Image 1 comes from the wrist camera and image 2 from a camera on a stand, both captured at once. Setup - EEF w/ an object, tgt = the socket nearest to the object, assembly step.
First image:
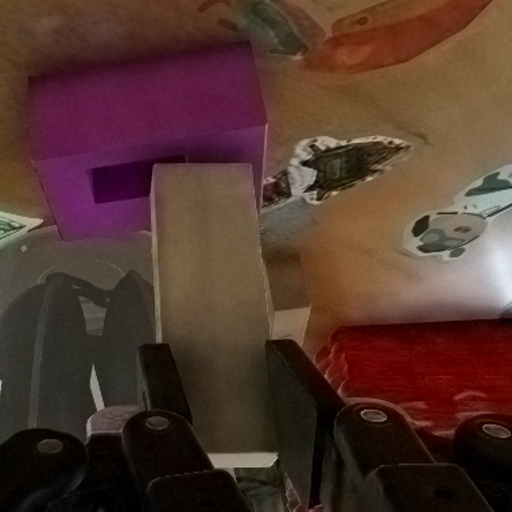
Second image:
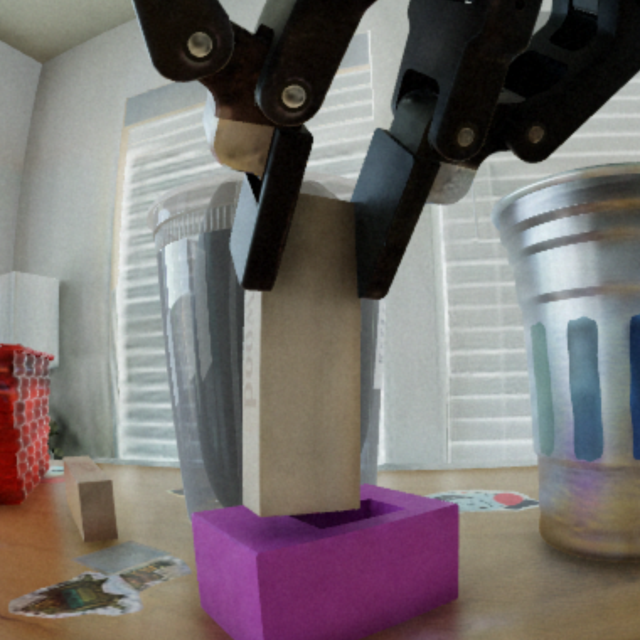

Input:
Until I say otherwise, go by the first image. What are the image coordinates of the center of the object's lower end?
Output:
(199, 178)
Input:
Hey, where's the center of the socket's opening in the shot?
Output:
(139, 180)
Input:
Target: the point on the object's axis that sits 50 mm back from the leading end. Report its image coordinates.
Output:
(212, 354)
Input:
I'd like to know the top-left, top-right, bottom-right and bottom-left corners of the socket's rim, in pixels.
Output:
(84, 169), (187, 153), (190, 190), (94, 204)
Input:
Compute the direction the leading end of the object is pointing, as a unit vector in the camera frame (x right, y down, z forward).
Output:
[-0.01, -0.91, 0.41]
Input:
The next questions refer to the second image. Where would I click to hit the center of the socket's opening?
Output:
(347, 512)
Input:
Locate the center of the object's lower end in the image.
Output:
(300, 508)
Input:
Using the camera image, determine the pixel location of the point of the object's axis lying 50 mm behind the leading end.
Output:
(301, 302)
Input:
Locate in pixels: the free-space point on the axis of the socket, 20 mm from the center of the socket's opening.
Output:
(345, 438)
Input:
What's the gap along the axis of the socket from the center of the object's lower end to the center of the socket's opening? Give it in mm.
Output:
4.6 mm
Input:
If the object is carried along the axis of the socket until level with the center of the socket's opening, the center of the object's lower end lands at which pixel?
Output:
(301, 526)
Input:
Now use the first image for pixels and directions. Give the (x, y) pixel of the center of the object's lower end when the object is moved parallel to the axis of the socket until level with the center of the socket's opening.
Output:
(196, 164)
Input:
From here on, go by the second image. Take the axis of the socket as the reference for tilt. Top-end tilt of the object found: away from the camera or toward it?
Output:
The top end is tilted 3° away from the camera.
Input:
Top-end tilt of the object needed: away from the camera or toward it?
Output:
The top end needs tilting 3° toward the camera.
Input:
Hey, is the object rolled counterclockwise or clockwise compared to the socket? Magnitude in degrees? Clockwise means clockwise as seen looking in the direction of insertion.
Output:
clockwise, 9°
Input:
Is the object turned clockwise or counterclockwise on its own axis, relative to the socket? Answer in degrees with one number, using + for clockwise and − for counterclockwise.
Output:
+9
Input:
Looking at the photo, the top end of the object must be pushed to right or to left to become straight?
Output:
left
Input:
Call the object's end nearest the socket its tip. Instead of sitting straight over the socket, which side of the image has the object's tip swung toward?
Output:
Left
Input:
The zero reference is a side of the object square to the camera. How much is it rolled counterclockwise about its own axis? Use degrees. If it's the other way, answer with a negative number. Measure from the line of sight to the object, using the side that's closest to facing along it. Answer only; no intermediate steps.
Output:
+22
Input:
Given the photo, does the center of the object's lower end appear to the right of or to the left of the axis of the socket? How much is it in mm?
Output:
left, 11.8 mm
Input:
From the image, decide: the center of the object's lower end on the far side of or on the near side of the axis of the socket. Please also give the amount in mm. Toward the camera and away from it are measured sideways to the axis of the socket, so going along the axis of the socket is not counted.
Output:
near side, 11.1 mm
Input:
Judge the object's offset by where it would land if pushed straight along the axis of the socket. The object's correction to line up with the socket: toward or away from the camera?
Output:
Away
